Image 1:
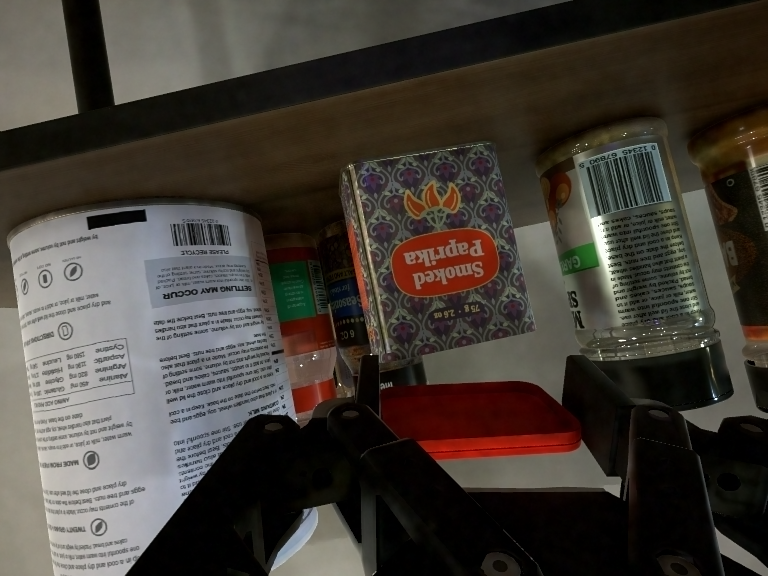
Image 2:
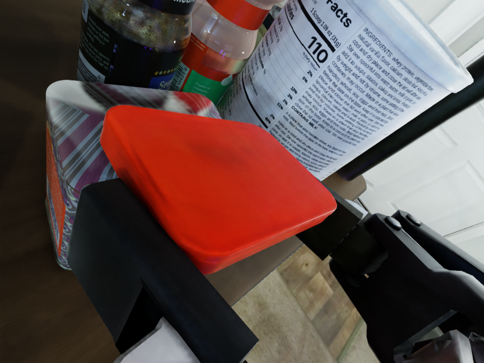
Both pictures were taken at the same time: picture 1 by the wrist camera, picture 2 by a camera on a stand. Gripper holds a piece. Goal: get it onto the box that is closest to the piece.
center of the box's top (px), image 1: [449, 345]
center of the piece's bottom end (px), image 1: [470, 406]
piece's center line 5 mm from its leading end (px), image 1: [470, 419]
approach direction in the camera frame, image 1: [-0.20, -0.98, 0.08]
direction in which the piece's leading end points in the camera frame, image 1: [-0.01, -0.99, -0.16]
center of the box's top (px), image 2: [159, 133]
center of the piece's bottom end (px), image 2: [232, 180]
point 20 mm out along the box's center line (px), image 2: [178, 93]
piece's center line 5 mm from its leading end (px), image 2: [241, 167]
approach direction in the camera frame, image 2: [-0.52, 0.49, 0.70]
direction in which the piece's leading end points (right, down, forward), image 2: [-0.50, 0.72, 0.49]
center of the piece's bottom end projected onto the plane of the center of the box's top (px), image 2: [203, 209]
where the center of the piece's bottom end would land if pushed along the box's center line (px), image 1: [458, 349]
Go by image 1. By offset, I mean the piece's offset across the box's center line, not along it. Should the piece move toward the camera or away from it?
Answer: away
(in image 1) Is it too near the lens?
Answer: Yes
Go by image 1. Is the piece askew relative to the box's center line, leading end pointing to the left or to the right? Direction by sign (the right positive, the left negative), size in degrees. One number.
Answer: +12
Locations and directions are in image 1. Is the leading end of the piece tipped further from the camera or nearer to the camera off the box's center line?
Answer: nearer
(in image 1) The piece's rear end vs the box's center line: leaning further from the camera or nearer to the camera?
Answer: further
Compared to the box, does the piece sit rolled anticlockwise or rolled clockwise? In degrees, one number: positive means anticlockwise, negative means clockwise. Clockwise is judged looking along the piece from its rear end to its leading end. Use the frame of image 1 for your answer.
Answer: +2
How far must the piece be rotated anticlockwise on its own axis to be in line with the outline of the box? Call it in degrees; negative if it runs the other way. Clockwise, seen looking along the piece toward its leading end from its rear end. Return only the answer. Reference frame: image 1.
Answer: -2
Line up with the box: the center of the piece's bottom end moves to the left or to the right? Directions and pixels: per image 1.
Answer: left
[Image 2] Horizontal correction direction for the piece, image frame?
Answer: left
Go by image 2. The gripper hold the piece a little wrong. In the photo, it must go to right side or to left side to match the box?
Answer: Left side
